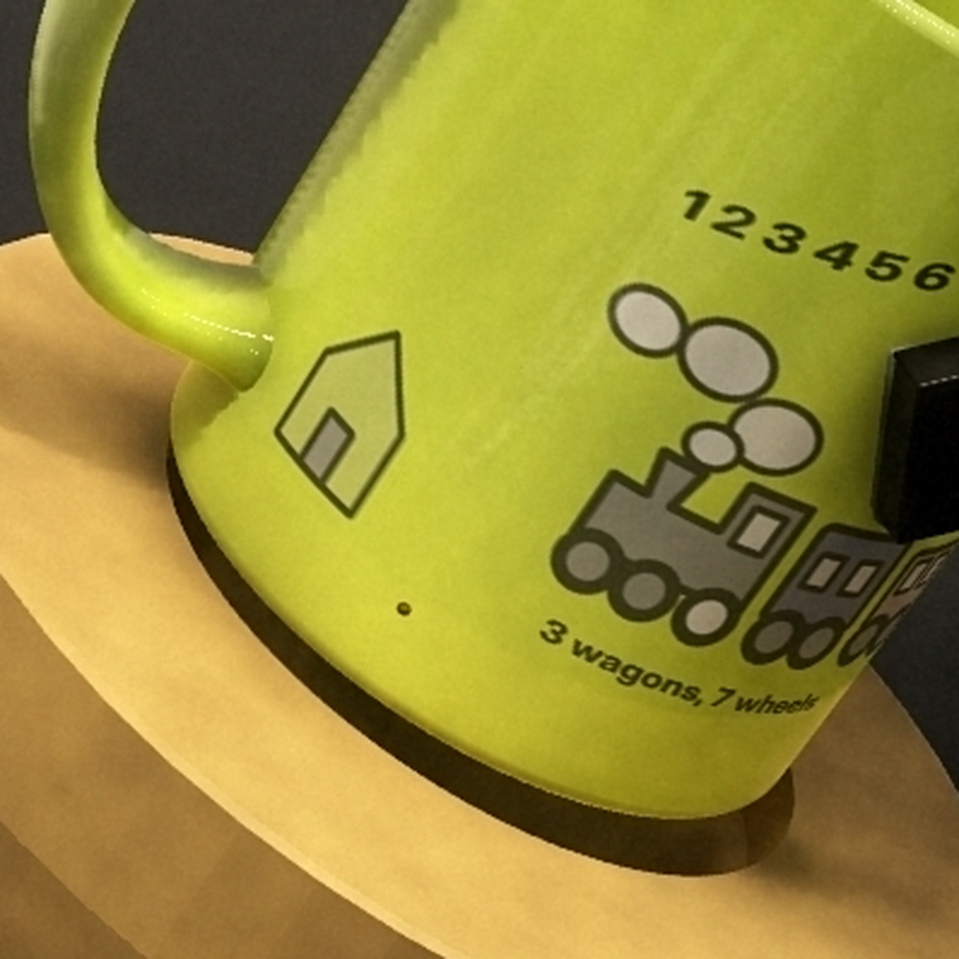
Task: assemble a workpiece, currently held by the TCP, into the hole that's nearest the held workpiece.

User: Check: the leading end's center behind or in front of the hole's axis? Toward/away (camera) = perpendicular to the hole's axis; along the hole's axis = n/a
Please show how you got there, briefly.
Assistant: Leading end at [478, 580], hole at [488, 619]
Gap along the axis ≈ 2.4 mm
Pushed straight in, it lands at [467, 596]
Its miss has a component of 7.3 px away from the viewer
Scale that way ≈ 3.54 px/mm
Offset = 7.3 / 3.54 = 2.1 mm
=> Behind
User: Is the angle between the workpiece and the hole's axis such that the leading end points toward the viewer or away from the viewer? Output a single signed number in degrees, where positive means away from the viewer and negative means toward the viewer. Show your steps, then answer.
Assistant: If it were straight, the workpiece would be seen about 66° from end-on
It's seen about 65° from end-on
Its back end leans 66 - 65 = 1° toward the viewer, so its leading end points away from the viewer
=> +1
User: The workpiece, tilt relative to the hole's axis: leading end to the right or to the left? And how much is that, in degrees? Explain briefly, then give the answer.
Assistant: Leading end at [478, 580]
50 mm back along its center line: [708, 243]
If it were straight, that would be at [712, 244]
The difference has a component of 4.5 px to the left
At about 8.98 px/mm, that's 4.5 / 8.98 = 0.5 mm
Its back end leans asin(0.5 / 50) = 1° that way, so its leading end points to the right
=> 1° right
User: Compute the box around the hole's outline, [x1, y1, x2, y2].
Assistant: [166, 383, 792, 874]
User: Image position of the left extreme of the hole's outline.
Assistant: [187, 408]
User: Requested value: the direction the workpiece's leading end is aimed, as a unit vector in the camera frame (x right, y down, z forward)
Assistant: [-0.50, 0.73, 0.46]
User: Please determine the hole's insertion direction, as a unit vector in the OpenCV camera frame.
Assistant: [-0.52, 0.73, 0.45]
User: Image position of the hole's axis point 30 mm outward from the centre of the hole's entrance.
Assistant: [626, 422]
